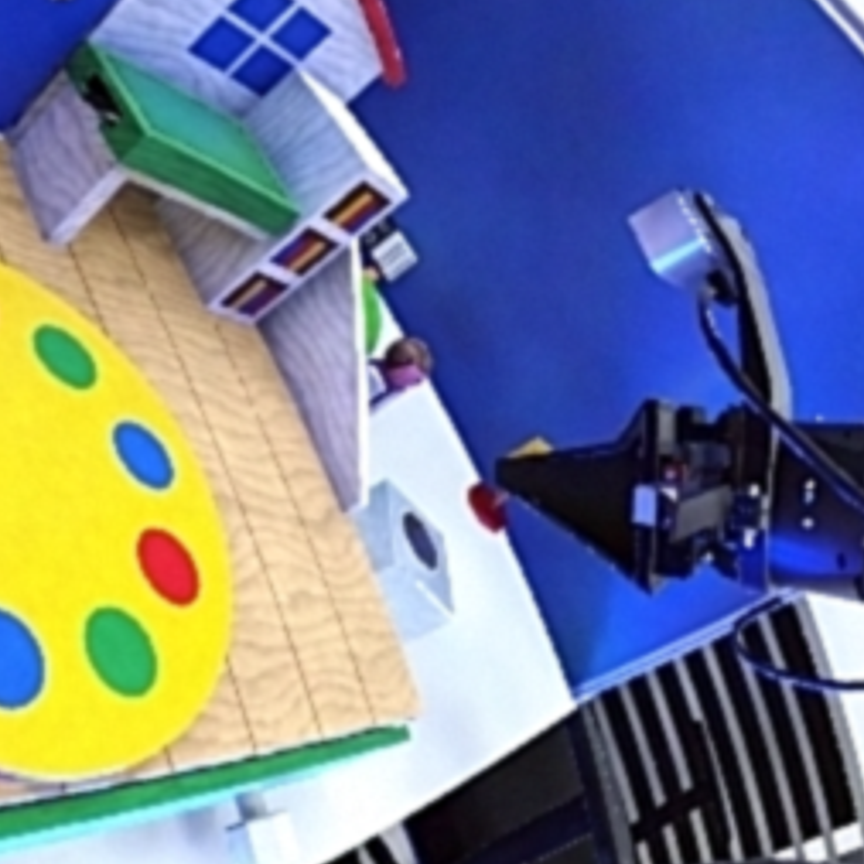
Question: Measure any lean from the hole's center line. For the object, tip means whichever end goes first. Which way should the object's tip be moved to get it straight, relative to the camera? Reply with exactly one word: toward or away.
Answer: toward
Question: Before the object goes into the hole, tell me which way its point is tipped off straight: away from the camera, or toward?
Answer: Away
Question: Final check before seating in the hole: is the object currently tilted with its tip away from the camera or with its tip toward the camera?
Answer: It is tilted with its tip 9° away from the camera.
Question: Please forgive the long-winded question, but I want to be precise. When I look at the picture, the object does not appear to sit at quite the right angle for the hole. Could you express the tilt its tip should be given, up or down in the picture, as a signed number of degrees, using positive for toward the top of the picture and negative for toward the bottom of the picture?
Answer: +7°
